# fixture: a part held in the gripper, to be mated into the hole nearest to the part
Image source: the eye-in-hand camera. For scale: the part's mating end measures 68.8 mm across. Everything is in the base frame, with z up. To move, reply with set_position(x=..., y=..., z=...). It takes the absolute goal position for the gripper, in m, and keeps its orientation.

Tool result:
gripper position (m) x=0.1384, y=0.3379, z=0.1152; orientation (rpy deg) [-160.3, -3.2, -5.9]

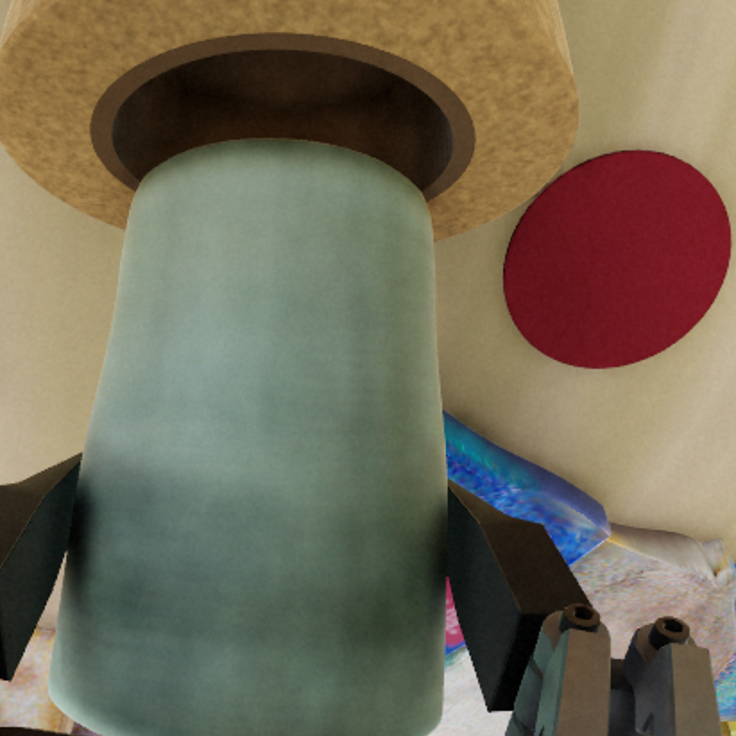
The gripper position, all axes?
x=0.1384, y=0.3379, z=0.1152
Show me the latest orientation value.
[-160.3, -3.2, -5.9]
